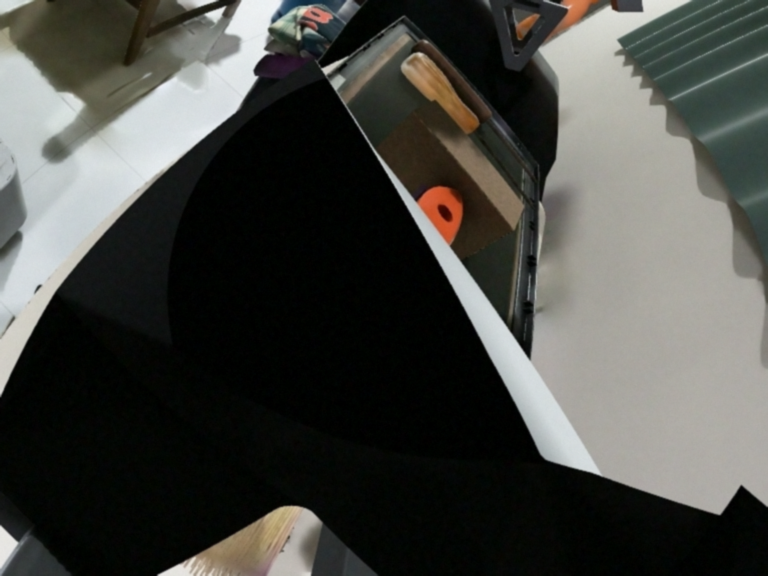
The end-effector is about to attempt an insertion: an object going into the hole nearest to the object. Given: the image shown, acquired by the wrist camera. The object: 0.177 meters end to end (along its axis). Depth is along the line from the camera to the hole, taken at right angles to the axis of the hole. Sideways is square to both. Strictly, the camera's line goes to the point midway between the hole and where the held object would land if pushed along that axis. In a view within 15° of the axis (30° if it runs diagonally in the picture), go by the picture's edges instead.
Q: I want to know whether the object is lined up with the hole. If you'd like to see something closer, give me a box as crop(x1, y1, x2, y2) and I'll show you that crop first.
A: crop(420, 150, 550, 280)
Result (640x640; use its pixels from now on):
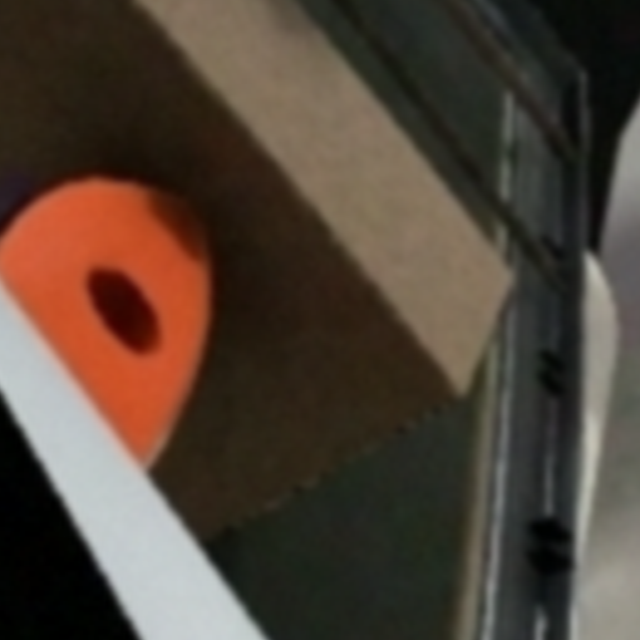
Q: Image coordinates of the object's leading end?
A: [172, 229]
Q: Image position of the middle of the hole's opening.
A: [67, 306]
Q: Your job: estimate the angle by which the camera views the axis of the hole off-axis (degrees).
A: 35°
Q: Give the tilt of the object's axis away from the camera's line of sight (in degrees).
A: 32°
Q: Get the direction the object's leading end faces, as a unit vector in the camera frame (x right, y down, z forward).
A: [0.49, -0.58, 0.65]
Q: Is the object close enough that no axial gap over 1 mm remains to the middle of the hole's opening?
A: yes
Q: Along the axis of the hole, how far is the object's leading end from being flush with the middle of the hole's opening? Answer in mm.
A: 0.1 mm
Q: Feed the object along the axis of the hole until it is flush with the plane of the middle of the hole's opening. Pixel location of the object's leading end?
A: [172, 229]
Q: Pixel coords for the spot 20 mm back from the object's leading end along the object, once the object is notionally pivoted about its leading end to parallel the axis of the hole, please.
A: [99, 319]
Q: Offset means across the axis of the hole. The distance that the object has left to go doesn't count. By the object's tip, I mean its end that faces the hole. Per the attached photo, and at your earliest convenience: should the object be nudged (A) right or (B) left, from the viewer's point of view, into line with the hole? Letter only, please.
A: B
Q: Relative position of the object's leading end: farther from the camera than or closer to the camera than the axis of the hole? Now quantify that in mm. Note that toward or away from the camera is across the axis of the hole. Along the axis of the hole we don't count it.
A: closer, 15.3 mm
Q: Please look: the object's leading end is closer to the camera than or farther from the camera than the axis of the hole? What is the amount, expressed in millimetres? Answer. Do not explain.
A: closer, 15.3 mm
